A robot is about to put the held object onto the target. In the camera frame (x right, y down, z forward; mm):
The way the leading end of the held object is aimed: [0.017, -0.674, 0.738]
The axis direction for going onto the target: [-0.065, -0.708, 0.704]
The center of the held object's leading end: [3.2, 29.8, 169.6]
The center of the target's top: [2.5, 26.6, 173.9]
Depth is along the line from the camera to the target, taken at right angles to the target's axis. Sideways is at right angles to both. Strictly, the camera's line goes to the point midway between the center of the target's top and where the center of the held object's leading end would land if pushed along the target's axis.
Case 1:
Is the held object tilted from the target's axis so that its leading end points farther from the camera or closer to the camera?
farther

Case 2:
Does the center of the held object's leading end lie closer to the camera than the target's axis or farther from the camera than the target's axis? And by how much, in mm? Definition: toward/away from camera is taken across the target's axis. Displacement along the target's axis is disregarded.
closer, 0.8 mm

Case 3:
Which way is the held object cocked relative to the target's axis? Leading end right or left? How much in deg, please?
right, 5 degrees

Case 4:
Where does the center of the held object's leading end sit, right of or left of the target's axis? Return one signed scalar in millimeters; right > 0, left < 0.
0.4
